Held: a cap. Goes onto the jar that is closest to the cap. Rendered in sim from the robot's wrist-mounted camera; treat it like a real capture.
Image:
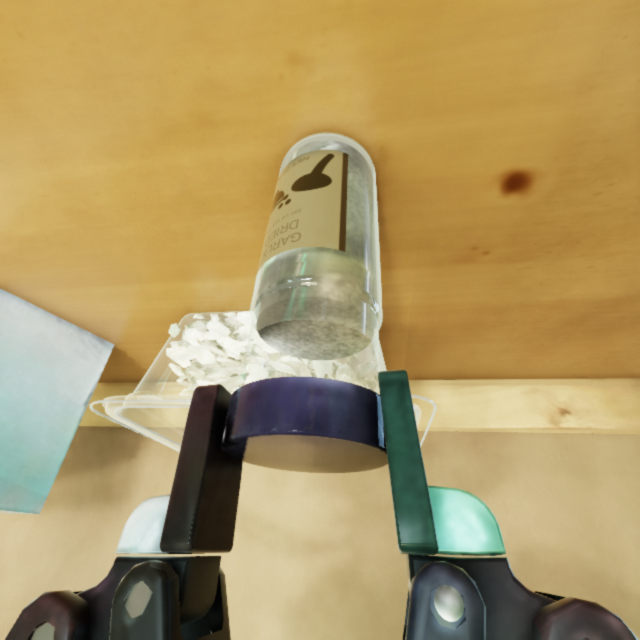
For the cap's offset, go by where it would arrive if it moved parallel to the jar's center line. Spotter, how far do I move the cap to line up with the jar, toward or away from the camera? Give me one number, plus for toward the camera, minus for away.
+3.0 mm
